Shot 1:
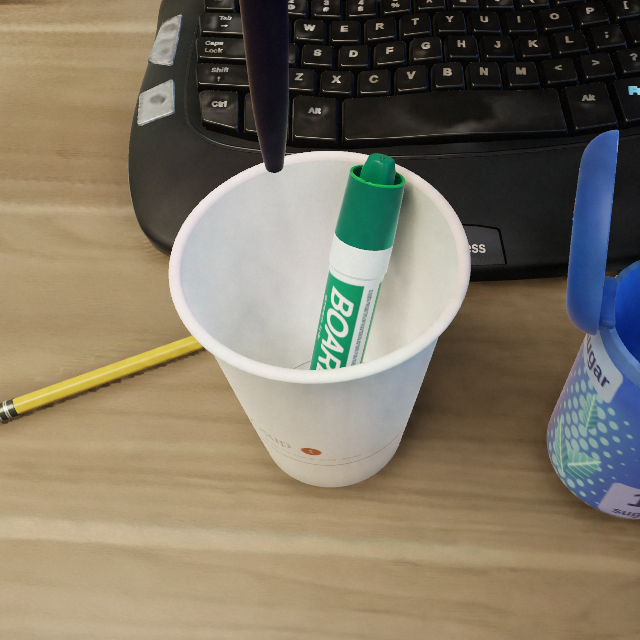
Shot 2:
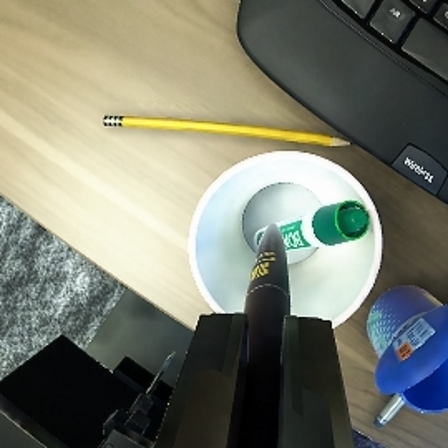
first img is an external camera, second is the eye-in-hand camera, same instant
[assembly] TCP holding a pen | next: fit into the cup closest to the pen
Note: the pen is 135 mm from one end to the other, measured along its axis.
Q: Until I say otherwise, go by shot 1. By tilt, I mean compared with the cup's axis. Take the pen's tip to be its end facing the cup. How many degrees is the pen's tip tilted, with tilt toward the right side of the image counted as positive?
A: -3°

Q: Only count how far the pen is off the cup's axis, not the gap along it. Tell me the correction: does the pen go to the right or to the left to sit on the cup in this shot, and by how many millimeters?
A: To the right, 9.9 millimeters

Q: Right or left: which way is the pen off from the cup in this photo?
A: It's off to the left.

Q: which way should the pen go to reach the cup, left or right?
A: right

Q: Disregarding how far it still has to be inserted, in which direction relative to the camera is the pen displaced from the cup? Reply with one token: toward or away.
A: away

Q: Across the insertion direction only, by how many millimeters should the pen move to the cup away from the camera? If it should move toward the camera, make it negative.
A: -8.9 mm

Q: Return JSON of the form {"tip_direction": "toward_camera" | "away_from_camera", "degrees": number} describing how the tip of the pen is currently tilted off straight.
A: {"tip_direction": "away_from_camera", "degrees": 7}
